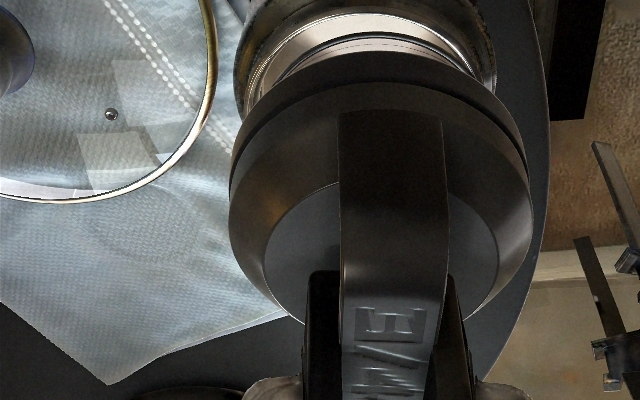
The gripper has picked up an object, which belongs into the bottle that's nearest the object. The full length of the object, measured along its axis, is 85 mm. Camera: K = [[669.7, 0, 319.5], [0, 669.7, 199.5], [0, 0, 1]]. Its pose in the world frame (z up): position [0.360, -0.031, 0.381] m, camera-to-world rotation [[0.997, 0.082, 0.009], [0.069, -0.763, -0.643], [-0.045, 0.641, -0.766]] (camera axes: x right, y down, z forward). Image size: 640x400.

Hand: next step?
Shift the object 2.9 mm left. Then push it straight in.

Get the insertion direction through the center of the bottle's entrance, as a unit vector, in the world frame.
[0.00, 0.00, -1.00]

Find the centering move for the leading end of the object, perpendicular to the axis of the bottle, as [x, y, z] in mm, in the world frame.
[-2.8, -0.7, 0.0]

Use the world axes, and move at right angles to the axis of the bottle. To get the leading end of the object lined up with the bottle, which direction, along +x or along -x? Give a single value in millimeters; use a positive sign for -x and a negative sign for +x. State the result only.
2.8

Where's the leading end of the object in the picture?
[373, 133]

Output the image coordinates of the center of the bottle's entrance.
[363, 122]

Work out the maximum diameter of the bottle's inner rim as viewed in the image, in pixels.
228 px

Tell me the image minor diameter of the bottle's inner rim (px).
191 px

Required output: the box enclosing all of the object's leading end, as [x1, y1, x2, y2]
[260, 29, 488, 215]

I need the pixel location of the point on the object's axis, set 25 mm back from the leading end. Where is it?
[375, 187]

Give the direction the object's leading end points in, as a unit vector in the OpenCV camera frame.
[0.04, -0.66, 0.75]

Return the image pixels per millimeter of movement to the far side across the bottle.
2.7

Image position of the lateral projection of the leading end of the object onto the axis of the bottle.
[363, 134]

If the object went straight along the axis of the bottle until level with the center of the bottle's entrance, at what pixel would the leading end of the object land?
[373, 121]

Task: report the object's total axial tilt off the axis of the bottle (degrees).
1 degree
